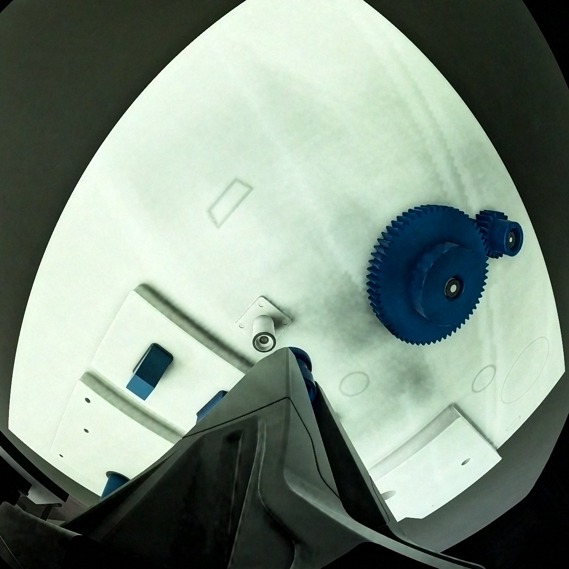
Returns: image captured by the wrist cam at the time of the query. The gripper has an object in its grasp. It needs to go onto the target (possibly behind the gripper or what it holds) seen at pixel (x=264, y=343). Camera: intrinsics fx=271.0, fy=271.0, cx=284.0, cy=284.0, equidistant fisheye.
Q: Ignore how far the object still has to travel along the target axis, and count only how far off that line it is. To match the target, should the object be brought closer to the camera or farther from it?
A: Closer
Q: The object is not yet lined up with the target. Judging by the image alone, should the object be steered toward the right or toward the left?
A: Toward the left
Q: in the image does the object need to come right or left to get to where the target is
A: left
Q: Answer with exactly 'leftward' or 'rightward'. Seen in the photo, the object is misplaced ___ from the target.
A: rightward
